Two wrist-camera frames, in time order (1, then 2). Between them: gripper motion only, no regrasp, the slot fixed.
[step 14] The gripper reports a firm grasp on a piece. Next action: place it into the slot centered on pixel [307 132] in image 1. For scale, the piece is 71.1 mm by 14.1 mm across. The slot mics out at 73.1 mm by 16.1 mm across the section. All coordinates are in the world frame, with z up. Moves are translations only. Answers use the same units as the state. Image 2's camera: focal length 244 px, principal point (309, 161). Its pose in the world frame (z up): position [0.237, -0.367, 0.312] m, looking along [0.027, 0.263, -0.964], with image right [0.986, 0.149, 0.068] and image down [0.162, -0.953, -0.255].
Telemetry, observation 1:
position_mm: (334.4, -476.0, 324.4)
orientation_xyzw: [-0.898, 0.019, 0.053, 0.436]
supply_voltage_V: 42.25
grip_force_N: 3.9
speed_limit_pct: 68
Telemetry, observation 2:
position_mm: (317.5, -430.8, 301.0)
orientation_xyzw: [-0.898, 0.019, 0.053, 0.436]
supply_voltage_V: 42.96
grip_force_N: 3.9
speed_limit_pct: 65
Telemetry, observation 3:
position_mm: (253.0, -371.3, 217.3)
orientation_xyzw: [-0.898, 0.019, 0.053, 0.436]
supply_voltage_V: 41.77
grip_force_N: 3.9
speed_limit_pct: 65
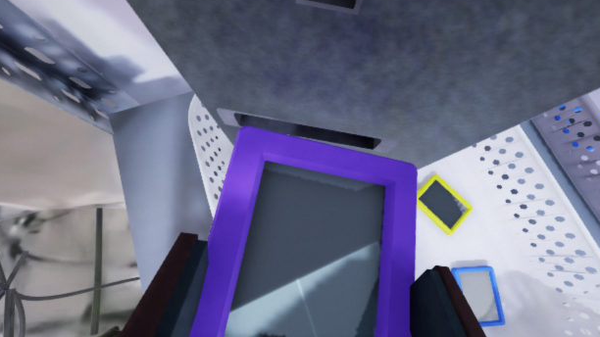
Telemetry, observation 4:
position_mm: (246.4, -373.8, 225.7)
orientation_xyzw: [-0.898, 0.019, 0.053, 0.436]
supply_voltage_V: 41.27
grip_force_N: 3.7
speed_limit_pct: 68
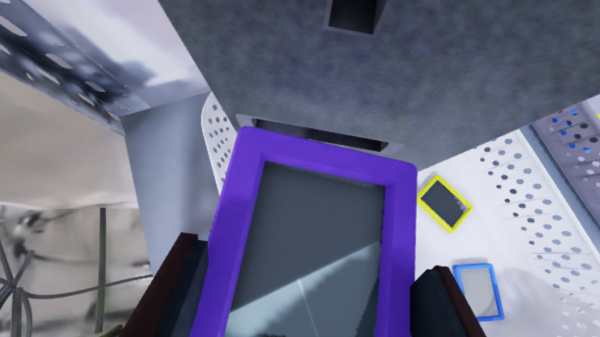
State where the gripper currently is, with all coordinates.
(246.4, -373.8, 225.7)

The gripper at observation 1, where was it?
(334.4, -476.0, 324.4)

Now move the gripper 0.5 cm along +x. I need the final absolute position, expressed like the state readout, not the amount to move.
(251.4, -373.8, 225.7)
